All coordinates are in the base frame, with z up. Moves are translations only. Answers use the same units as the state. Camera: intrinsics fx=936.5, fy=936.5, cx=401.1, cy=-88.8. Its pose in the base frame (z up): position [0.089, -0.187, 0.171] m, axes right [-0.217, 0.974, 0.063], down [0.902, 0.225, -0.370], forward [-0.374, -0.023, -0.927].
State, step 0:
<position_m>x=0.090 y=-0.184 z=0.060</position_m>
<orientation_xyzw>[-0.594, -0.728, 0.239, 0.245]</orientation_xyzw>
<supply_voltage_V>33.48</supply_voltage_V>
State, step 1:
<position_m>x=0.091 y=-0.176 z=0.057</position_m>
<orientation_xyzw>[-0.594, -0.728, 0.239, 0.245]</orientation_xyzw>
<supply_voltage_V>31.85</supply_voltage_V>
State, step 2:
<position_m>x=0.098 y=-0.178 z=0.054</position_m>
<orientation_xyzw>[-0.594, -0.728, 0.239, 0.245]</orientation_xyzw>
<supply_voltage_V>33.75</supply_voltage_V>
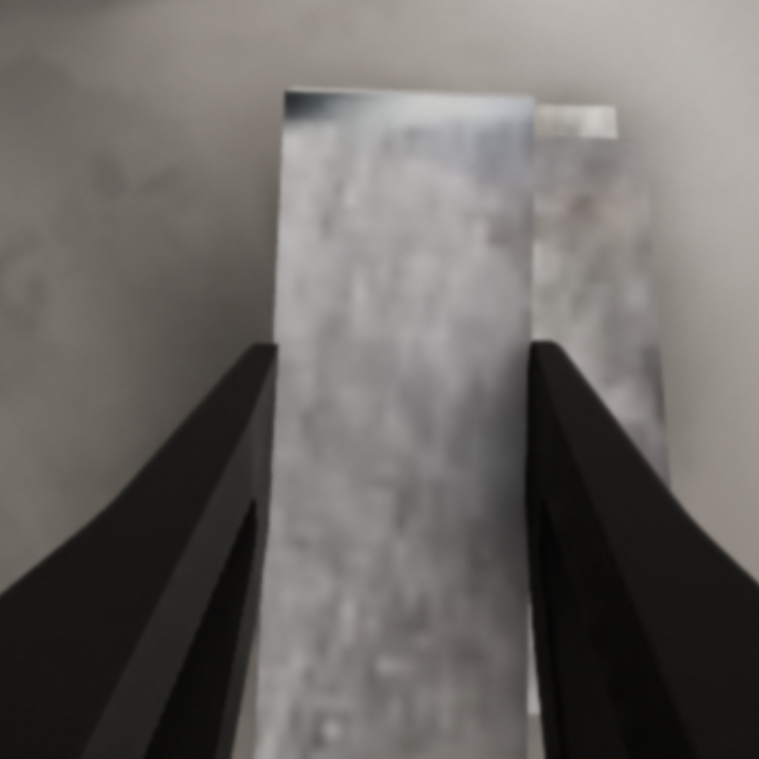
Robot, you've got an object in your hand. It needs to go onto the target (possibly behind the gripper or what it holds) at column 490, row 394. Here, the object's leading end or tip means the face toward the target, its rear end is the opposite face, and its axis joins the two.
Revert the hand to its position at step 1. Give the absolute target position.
x=0.091 y=-0.176 z=0.057

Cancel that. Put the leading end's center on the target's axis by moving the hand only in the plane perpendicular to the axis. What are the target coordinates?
x=0.096 y=-0.164 z=0.054
